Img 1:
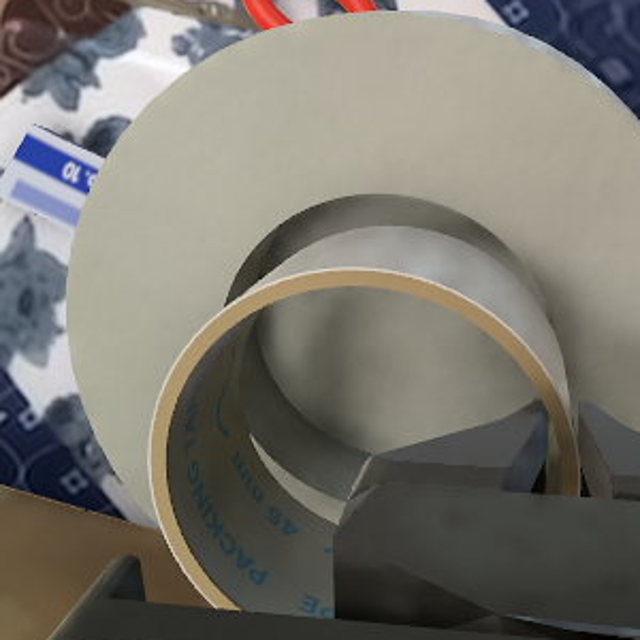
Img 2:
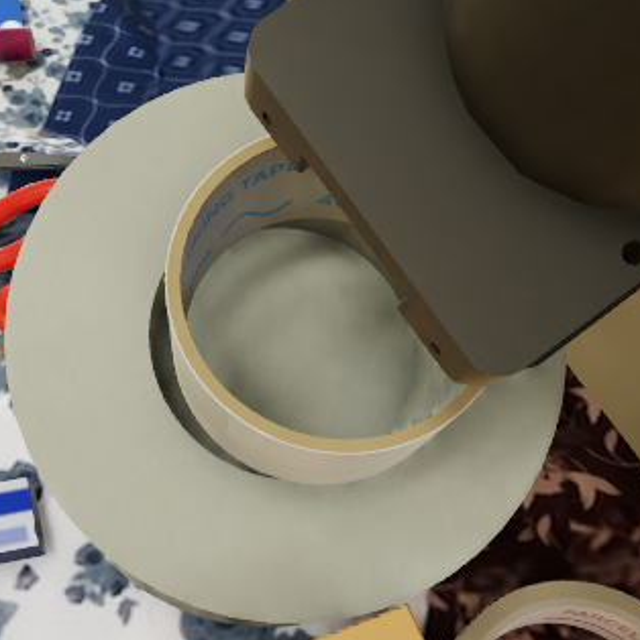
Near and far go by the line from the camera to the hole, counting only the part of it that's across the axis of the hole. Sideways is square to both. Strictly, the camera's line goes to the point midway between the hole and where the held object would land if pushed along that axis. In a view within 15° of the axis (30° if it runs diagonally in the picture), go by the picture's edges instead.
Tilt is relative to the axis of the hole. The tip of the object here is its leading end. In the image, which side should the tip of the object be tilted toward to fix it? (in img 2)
Left
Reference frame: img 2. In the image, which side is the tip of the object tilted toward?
Right
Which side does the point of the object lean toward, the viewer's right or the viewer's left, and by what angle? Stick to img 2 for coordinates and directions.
The viewer's right, 3.9°
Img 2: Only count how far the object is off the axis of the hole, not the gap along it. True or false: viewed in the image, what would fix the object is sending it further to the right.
False
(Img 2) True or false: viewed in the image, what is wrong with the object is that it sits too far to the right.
True
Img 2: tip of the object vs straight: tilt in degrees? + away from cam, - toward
-3.7°
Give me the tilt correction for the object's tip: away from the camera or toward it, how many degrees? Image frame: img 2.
Away from the camera, 3.7°
